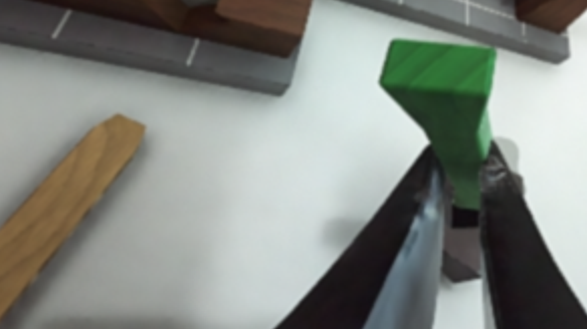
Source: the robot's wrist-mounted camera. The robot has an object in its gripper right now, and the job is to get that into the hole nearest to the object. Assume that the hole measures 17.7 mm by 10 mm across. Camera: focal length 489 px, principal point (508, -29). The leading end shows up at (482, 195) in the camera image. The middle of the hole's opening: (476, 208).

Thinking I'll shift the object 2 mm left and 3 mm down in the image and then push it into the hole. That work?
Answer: Not yet. Twist the object 8° counterclockwise, as seen from its rear end. Then make that move, and guide it straight in.

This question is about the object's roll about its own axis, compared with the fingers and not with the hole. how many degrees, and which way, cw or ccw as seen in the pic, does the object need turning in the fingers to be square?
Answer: 8° ccw

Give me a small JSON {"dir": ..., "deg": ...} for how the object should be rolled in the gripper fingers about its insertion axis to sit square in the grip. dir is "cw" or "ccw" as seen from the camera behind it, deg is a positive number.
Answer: {"dir": "ccw", "deg": 8}

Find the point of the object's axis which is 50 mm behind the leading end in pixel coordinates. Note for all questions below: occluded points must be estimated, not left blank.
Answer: (464, 141)

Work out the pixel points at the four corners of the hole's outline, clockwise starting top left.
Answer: (446, 190), (507, 188), (508, 226), (445, 228)

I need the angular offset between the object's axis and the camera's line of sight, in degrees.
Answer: 12°

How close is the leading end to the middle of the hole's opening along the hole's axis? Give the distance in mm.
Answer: Hard to tell from nearly end-on: about 0 to 11 mm. A look from the side would help.

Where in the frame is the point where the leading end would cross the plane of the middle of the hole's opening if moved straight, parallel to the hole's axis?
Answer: (483, 198)
